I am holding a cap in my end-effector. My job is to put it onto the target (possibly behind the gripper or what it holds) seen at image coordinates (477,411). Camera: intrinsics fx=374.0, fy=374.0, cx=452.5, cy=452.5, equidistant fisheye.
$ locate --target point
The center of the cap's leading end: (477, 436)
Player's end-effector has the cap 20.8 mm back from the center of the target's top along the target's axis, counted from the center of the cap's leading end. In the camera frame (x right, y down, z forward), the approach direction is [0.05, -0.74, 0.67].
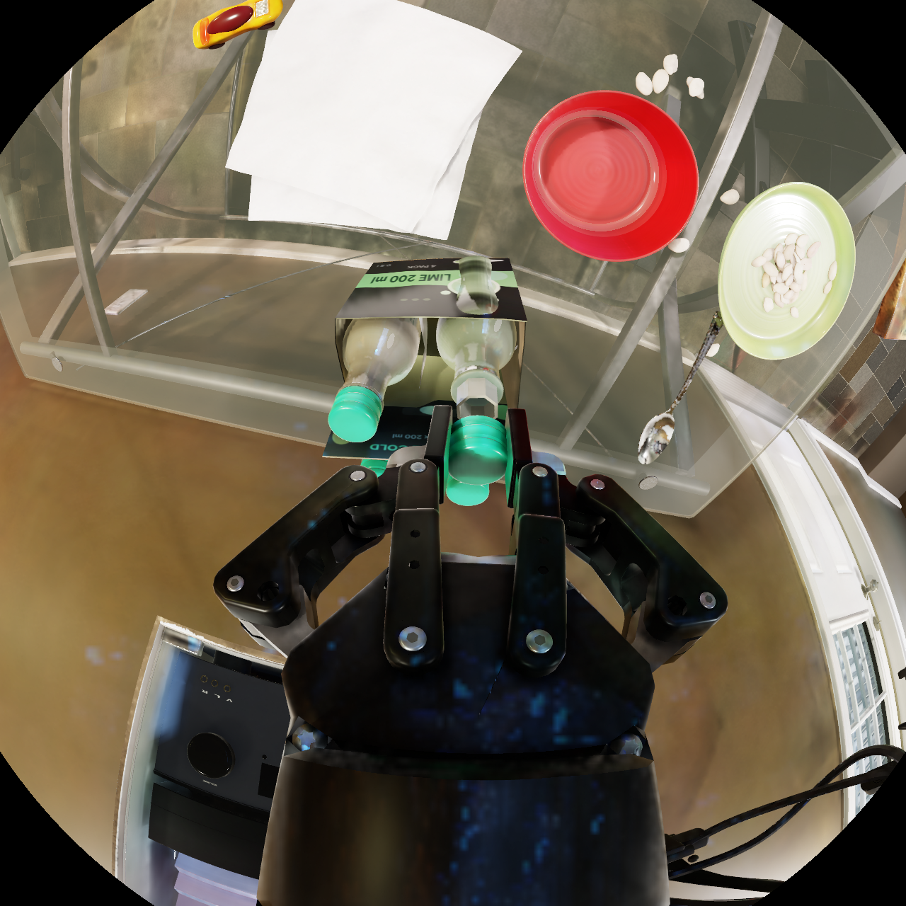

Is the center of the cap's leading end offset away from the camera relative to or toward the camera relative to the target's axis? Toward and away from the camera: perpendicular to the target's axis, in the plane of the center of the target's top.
Toward
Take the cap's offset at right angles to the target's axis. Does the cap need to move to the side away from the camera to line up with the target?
Yes
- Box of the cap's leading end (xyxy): [447, 414, 508, 456]
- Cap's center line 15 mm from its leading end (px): (477, 464)
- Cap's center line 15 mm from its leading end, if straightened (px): (477, 464)
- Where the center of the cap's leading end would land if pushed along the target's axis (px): (477, 404)
